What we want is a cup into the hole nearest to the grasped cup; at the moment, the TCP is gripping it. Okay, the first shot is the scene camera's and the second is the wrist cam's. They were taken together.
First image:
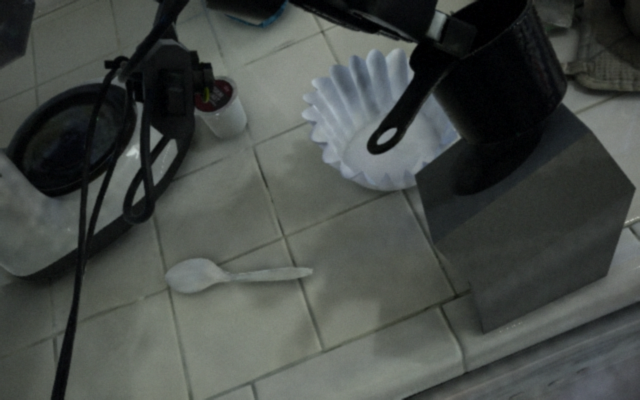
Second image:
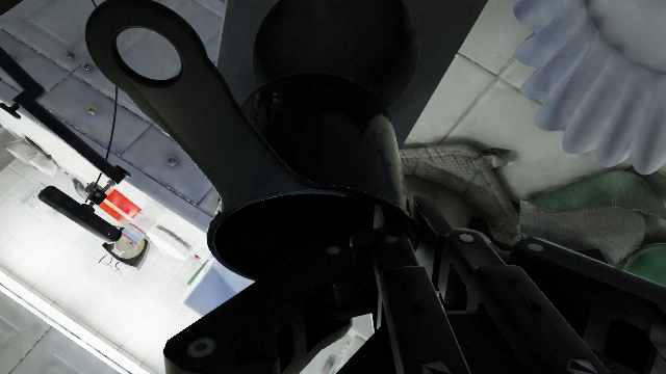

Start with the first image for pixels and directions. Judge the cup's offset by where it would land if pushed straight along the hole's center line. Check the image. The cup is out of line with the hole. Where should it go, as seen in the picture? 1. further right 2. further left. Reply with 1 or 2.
2
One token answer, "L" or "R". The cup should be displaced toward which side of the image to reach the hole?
L
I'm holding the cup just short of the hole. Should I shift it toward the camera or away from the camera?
I should shift it away from the camera.
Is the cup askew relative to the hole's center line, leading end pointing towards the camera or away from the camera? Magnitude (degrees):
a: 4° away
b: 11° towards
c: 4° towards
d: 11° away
a
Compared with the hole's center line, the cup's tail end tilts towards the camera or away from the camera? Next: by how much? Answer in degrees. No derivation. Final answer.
4° towards
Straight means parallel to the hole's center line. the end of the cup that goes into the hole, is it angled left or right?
left
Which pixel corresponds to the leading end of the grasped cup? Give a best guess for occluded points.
(512, 109)
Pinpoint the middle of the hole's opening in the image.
(493, 153)
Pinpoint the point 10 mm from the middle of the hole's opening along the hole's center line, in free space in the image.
(483, 142)
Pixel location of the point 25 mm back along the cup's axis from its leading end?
(494, 77)
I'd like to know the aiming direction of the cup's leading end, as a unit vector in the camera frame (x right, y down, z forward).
[0.56, 0.72, 0.42]
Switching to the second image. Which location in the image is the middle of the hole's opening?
(337, 63)
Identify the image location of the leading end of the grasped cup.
(314, 131)
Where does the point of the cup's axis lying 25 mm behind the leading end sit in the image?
(314, 174)
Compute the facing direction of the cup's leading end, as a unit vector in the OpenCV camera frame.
[-0.02, -0.81, 0.59]
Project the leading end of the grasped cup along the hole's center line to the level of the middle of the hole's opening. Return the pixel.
(311, 108)
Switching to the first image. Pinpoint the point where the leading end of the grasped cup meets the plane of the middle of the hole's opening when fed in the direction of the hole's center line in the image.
(528, 129)
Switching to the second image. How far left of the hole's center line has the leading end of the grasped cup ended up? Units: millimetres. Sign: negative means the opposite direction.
15.9
